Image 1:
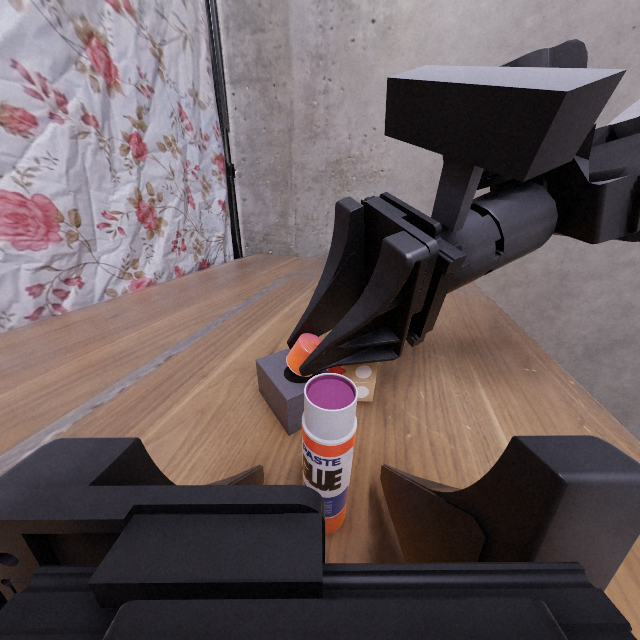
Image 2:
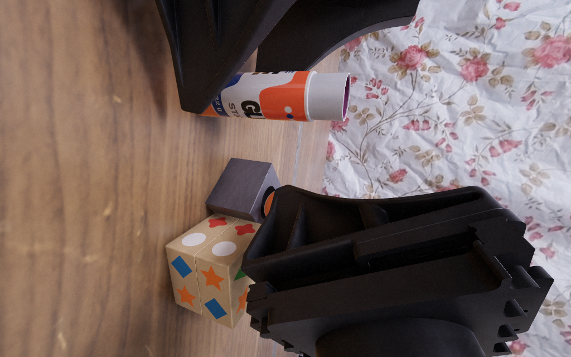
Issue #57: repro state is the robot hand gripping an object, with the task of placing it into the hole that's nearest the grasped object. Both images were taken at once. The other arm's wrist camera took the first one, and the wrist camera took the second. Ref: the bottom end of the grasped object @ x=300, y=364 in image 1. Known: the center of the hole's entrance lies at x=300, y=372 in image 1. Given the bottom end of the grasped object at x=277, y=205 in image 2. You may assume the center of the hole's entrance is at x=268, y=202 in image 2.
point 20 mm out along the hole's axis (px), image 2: x=291, y=207
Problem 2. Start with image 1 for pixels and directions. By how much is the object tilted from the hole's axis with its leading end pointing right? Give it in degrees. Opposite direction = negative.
-27.1
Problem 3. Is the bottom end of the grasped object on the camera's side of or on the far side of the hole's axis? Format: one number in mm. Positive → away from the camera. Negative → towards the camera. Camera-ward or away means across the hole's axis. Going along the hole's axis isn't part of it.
0.7
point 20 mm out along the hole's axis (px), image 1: x=299, y=353
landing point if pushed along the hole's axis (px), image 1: x=300, y=371
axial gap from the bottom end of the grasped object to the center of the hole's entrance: 8.3 mm
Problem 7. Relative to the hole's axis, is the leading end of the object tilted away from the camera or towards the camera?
away
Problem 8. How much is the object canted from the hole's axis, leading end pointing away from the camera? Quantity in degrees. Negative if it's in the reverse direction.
9.7
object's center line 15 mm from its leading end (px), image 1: x=308, y=352
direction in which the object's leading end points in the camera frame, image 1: [-0.49, 0.73, 0.48]
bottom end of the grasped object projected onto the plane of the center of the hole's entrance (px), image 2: x=268, y=203
